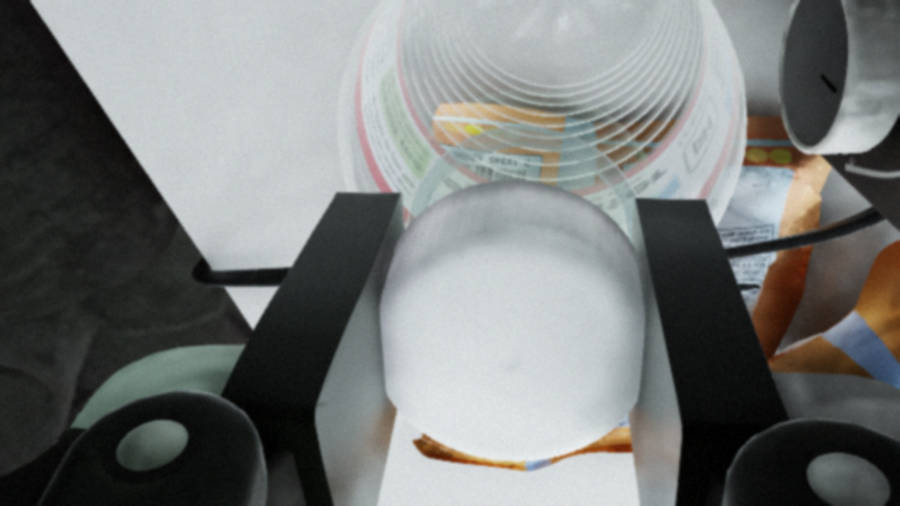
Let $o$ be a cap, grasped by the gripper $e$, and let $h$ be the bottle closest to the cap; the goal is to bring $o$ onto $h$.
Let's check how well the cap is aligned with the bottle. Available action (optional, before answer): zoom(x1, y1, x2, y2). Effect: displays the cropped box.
zoom(390, 50, 790, 450)
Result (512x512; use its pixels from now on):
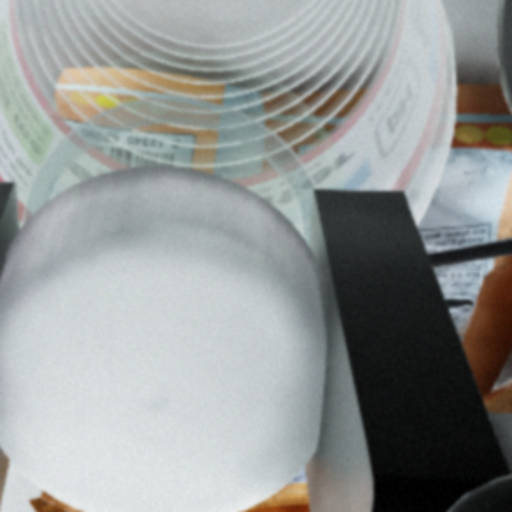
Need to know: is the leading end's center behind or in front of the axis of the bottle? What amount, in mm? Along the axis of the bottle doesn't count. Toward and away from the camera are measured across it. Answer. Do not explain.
0 mm
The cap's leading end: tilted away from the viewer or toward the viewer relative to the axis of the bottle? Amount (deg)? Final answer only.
toward, 0.3 degrees
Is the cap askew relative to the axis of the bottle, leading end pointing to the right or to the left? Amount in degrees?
left, 2.1 degrees
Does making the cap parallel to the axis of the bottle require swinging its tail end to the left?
yes
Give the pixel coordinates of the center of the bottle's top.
[171, 247]
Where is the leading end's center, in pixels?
[158, 317]
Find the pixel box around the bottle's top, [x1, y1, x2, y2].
[21, 102, 327, 373]
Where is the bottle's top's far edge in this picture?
[154, 372]
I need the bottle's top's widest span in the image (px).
306 px
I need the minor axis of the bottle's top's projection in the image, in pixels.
269 px
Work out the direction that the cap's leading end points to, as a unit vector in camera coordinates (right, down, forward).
[0.10, -0.49, 0.87]
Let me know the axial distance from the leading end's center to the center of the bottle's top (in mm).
12 mm
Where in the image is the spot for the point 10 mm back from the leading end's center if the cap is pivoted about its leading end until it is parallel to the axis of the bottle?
[148, 388]
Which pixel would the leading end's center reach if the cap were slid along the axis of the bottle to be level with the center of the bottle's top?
[166, 250]
